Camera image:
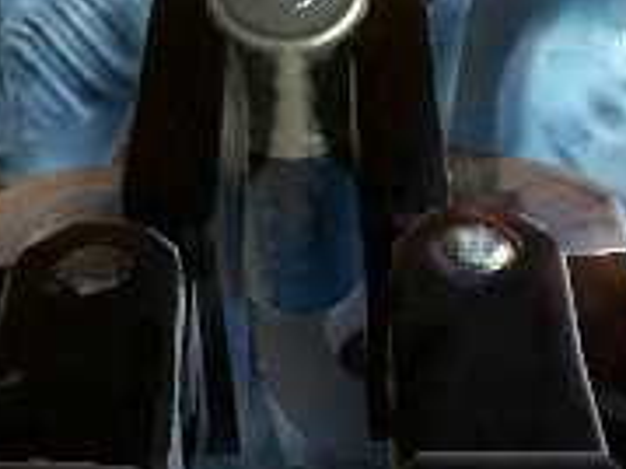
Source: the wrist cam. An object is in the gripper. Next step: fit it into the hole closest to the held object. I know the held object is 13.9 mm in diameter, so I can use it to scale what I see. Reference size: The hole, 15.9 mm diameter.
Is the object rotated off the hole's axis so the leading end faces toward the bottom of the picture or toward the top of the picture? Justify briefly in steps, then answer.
Leading end at (300, 260)
30 mm back along its center line: (292, 104)
If it were straight, that would be at (289, 166)
The difference has a component of 63.8 px toward the top of the picture
At about 10.35 px/mm, that's 63.8 / 10.35 = 6.2 mm
Its back end leans asin(6.2 / 30) = 12° that way, so its leading end points toward the bottom of the picture
=> Down
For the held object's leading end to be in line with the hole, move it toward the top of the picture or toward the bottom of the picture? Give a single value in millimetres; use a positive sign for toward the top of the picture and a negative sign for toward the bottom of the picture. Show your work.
Leading end at (300, 260), hole at (391, 325)
Gap along the axis ≈ 33.0 mm
Pushed straight in, it lands at (310, 336)
Its miss has a component of 9.5 px toward the bottom of the picture
Scale that way ≈ 8.19 px/mm
Offset = 9.5 / 8.19 = 1.2 mm
=> 1.2
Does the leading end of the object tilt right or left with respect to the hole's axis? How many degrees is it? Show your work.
Leading end at (300, 260)
30 mm back along its center line: (292, 104)
If it were straight, that would be at (289, 166)
The difference has a component of 4.8 px right
At about 10.9 px/mm, that's 4.8 / 10.9 = 0.4 mm
Its back end leans asin(0.4 / 30) = 1° that way, so its leading end points left
=> Left, 1°
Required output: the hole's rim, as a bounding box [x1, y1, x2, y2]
[326, 261, 457, 391]
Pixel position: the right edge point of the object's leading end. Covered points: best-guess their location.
(366, 259)
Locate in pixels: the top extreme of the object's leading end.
(299, 202)
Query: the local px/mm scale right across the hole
8.2
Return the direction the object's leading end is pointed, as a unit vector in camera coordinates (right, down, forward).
[0.06, 0.65, 0.76]
